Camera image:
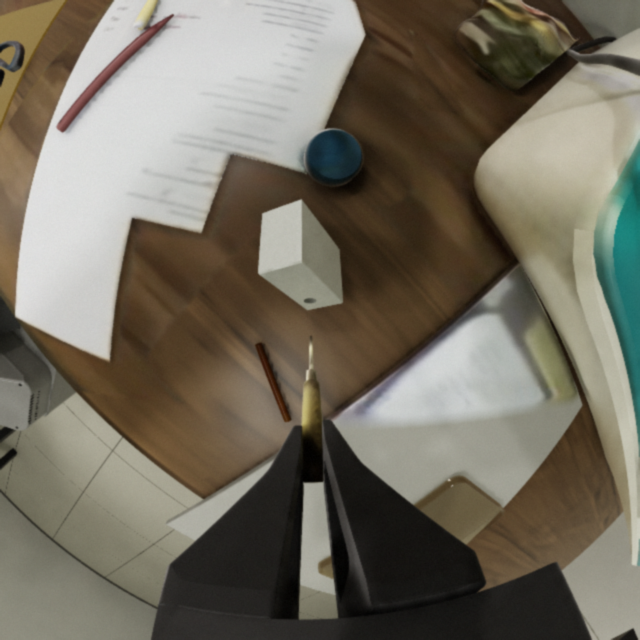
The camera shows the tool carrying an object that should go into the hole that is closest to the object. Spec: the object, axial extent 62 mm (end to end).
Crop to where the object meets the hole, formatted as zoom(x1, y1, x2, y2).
zoom(220, 250, 380, 410)
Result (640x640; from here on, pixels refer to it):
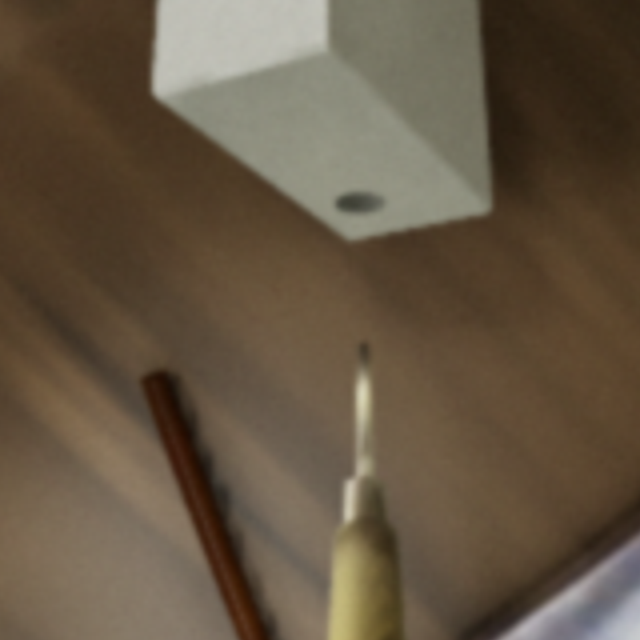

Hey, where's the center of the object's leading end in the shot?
(363, 340)

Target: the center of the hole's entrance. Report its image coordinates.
(360, 203)

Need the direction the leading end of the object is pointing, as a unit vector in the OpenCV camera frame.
[-0.03, -0.85, 0.52]

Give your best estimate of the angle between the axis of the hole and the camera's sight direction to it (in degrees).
66.3

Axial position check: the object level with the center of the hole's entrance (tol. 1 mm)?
No

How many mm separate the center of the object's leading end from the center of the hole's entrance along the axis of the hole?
13.2 mm

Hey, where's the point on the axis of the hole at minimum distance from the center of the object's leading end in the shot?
(363, 321)

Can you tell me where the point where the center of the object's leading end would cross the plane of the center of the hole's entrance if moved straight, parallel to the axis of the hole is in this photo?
(361, 228)

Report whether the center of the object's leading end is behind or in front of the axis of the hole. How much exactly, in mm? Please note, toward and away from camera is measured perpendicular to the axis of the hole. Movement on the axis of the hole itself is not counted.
6.9 mm behind

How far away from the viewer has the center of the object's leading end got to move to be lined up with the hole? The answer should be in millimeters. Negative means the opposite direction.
-6.9

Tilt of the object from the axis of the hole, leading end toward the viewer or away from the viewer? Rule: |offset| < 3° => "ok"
Away
